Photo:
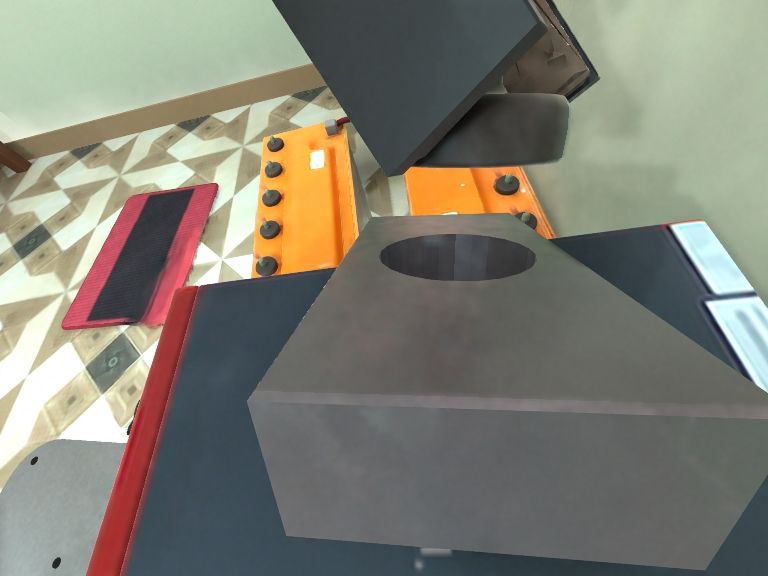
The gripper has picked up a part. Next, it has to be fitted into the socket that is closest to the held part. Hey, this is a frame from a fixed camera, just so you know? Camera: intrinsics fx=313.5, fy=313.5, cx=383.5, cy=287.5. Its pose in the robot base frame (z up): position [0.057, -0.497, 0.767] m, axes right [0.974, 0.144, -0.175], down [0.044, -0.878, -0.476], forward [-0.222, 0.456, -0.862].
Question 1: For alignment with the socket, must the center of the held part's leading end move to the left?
yes
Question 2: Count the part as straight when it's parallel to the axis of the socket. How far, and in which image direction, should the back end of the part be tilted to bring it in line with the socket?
2° to the left
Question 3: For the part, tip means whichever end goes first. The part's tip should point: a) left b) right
b
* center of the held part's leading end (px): (468, 160)
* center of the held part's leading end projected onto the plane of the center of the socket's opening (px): (463, 254)
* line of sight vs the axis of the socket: 73°
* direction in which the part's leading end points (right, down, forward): [0.03, 0.90, 0.43]
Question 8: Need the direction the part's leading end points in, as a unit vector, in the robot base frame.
[-0.03, -0.59, -0.81]
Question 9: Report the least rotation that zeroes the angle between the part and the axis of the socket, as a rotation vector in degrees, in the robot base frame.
[-2, -1, 1]
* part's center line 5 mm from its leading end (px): (470, 134)
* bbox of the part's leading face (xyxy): [383, 155, 565, 168]
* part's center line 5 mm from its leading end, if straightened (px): (470, 134)
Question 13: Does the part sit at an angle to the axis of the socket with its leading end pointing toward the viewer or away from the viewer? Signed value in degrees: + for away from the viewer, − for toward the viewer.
2
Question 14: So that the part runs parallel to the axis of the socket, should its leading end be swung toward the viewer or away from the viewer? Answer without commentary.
toward
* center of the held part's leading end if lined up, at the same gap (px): (457, 160)
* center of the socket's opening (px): (454, 252)
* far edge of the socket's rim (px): (455, 233)
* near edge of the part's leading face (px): (470, 168)
